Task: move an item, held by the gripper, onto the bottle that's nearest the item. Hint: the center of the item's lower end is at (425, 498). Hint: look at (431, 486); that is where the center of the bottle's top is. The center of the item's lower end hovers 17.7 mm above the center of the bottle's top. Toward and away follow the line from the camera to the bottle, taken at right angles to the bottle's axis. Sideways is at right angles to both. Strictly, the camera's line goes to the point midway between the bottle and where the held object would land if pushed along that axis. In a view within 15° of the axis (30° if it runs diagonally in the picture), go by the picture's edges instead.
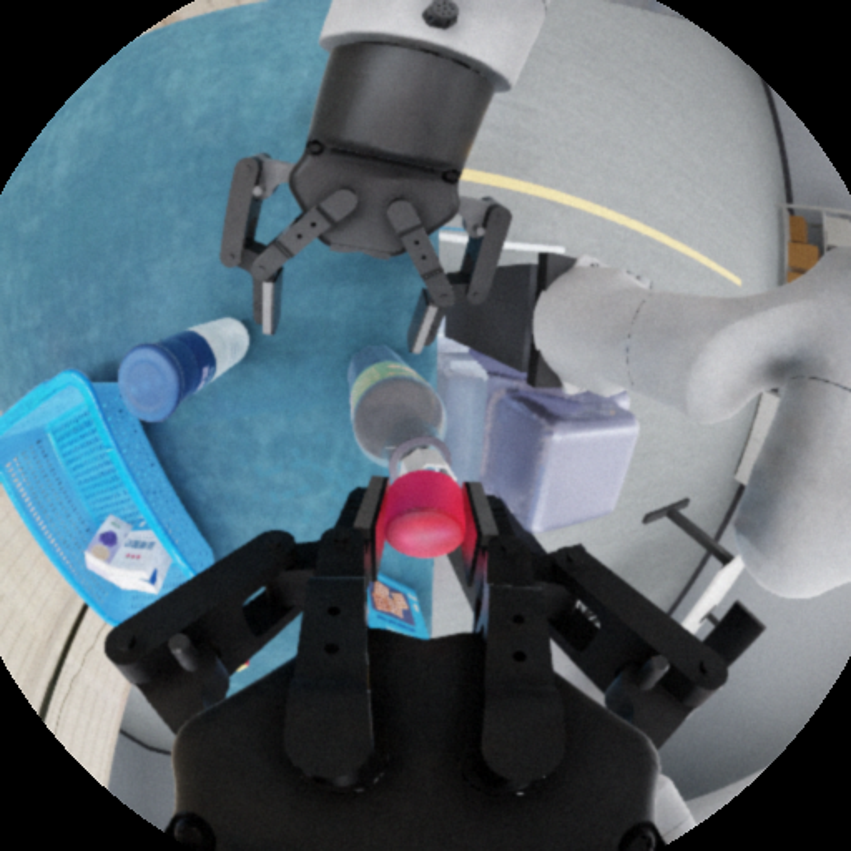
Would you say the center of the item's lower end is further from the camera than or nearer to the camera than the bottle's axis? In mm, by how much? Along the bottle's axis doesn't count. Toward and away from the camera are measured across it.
nearer, 8.9 mm
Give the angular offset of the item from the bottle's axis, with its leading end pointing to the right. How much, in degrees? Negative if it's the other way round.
17
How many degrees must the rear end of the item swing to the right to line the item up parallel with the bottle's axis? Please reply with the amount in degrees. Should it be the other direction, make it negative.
17
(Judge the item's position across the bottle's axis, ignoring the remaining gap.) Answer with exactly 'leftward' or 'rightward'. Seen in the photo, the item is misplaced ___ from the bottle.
leftward
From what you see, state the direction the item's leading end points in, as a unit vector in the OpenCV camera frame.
[0.01, -0.53, 0.85]
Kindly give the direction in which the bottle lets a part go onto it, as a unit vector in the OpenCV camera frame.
[-0.25, -0.38, 0.89]
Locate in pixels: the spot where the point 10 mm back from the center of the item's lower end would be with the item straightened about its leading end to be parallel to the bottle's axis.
(431, 513)
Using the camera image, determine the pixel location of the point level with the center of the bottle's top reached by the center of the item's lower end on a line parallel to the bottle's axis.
(415, 476)
